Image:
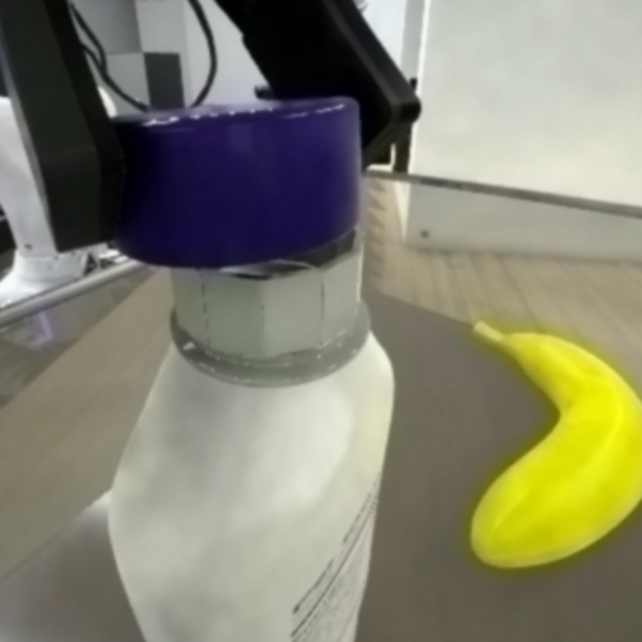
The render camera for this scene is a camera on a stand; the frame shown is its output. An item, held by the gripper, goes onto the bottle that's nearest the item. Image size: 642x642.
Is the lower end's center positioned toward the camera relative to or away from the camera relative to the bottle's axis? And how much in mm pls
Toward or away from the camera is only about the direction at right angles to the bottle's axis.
Toward, 5.4 mm
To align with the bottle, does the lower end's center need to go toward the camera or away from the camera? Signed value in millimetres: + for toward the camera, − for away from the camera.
-5.4
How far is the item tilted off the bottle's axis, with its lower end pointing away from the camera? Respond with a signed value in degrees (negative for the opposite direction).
-3
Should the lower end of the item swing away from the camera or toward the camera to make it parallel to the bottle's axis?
Away
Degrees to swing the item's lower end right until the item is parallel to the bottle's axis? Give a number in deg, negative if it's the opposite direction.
-3
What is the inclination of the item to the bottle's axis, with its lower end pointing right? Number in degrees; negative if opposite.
+3
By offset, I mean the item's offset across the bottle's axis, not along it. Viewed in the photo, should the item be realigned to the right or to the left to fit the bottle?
Right
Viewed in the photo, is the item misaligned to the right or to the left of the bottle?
Left
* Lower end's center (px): (234, 218)
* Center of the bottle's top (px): (265, 231)
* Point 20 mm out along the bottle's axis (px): (261, 120)
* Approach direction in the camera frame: [0.03, 0.92, 0.39]
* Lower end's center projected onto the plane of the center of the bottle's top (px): (236, 244)
